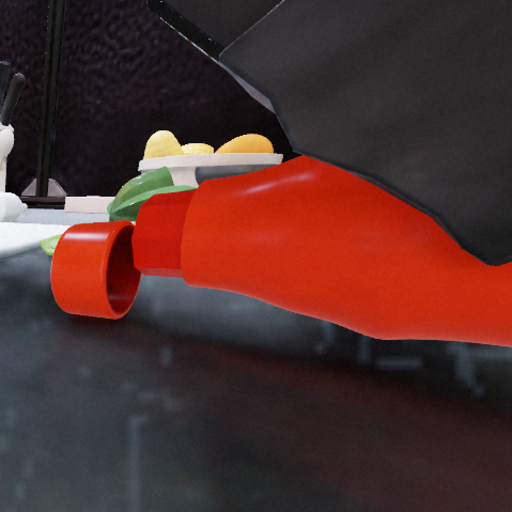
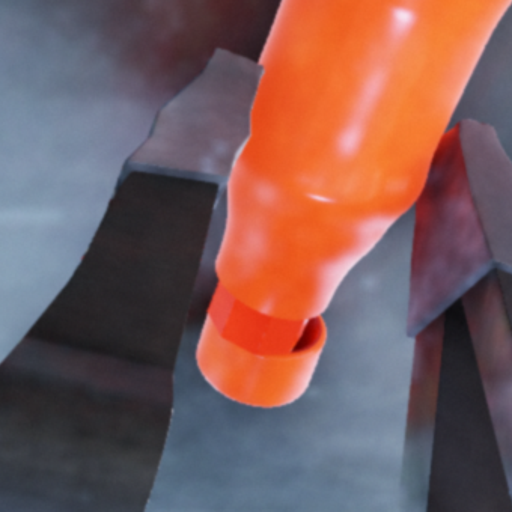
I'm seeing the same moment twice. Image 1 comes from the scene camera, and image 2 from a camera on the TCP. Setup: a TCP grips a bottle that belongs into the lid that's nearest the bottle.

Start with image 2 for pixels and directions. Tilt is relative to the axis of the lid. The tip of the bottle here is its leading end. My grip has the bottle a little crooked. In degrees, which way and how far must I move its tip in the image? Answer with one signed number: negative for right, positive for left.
-3°
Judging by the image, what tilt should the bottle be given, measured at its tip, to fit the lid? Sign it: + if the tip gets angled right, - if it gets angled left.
3°
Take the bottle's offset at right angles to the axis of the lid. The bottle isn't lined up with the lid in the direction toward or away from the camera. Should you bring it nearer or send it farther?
Farther
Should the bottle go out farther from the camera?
Yes
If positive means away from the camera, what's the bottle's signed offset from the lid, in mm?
-7.4 mm
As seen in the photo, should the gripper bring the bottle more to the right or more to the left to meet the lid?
It should bring it more to the right.
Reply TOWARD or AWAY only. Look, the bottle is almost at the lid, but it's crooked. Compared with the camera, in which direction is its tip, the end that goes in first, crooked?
TOWARD
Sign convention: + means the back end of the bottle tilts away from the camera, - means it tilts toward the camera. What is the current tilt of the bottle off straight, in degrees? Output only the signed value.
+2
